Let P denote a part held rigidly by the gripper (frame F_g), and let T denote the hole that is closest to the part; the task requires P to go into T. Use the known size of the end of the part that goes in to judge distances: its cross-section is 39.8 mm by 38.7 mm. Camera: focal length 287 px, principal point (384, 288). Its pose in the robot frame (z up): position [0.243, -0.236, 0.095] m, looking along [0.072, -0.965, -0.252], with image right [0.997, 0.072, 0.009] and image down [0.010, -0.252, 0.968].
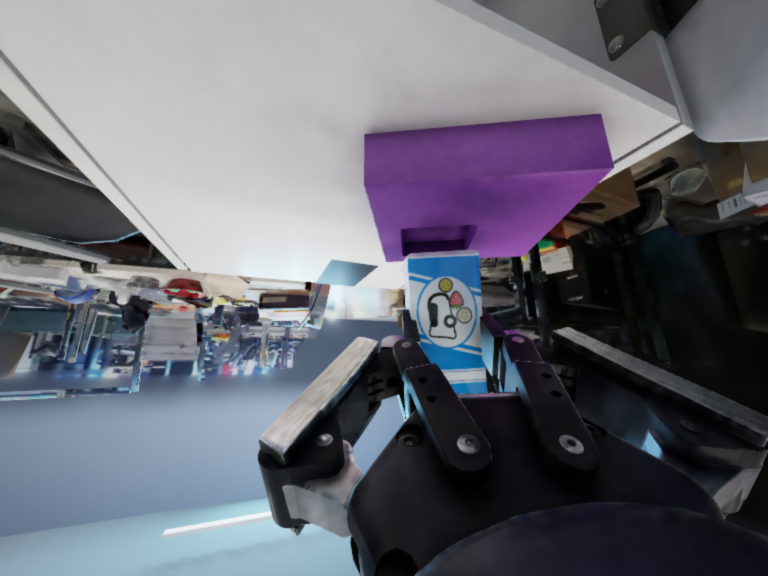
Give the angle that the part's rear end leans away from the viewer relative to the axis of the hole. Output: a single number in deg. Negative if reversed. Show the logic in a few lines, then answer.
If it were straight, the part would be seen about 69° from end-on
It's seen about 85° from end-on
Its rear end leans 85 - 69 = 16° away from the viewer, so its leading end points toward the viewer
Answer: 16
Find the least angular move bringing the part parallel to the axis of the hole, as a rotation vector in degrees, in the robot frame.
[-15, -4, 0]
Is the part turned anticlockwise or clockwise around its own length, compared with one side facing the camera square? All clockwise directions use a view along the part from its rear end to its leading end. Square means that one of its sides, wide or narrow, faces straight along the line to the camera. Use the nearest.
clockwise
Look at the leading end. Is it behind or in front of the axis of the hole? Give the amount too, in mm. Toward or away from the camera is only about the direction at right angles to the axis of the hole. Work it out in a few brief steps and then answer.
Leading end at (436, 255), hole at (436, 242)
Gap along the axis ≈ 7.8 mm
Pushed straight in, it lands at (436, 242)
Its miss has a component of 0.2 px away from the viewer
Scale that way ≈ 0.66 px/mm
Offset = 0.2 / 0.66 = 0.3 mm
Answer: behind, 0.3 mm
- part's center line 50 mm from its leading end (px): (441, 338)
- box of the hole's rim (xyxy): [399, 224, 479, 256]
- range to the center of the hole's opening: 17.8 cm
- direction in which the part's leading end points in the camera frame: [-0.06, -1.00, -0.01]
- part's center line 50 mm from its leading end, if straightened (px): (441, 340)
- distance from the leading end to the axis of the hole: 0.3 mm
